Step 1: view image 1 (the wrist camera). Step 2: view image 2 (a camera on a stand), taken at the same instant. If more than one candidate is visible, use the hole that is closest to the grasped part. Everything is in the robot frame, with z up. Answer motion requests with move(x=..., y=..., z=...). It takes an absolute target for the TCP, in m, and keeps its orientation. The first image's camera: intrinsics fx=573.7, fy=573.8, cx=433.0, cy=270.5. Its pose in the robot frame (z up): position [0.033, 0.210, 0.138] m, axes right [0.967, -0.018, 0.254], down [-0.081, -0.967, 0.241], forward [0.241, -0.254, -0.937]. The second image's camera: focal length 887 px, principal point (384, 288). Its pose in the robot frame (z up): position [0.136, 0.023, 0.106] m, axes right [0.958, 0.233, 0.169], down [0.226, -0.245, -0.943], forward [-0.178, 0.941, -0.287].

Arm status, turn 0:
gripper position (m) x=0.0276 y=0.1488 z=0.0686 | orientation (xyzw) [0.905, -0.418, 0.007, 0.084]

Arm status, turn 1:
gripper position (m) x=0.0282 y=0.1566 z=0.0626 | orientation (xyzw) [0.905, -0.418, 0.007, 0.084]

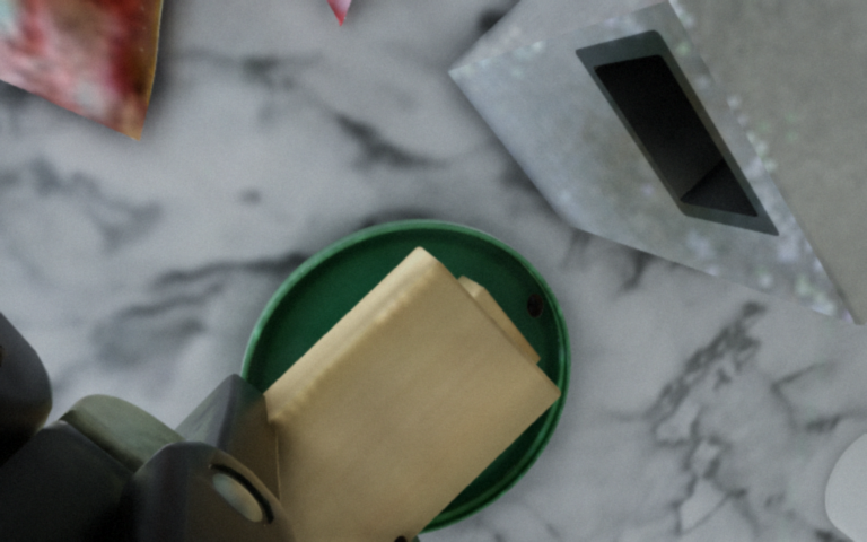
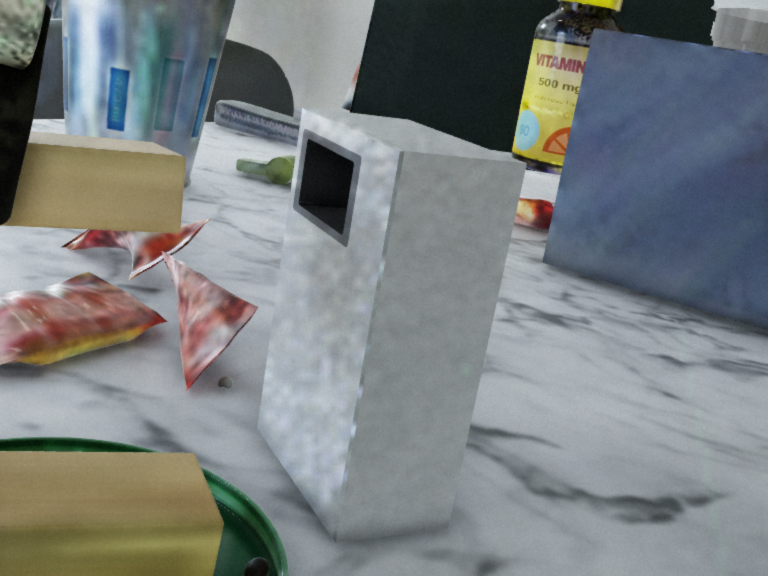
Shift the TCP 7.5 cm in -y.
move(x=0.0282, y=0.0816, z=0.0626)
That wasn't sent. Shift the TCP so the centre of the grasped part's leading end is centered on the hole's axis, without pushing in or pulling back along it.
move(x=0.0272, y=0.1578, z=0.0649)
